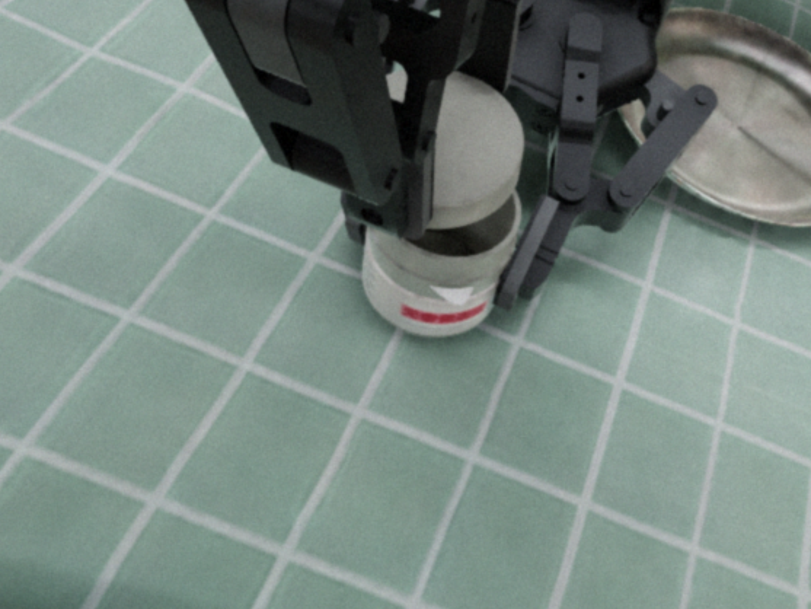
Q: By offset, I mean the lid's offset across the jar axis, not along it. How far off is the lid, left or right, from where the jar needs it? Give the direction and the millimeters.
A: 7.5 mm left
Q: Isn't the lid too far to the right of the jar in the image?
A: No
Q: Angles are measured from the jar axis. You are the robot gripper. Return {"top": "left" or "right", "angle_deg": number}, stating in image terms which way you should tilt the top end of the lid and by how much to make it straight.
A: {"top": "right", "angle_deg": 5.6}
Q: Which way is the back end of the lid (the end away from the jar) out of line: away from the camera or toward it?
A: Toward it
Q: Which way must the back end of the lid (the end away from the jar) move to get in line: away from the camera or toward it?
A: Away from the camera
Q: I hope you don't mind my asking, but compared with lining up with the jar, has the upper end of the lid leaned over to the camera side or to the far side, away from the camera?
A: Camera side
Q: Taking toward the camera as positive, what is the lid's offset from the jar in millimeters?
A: -8.0 mm
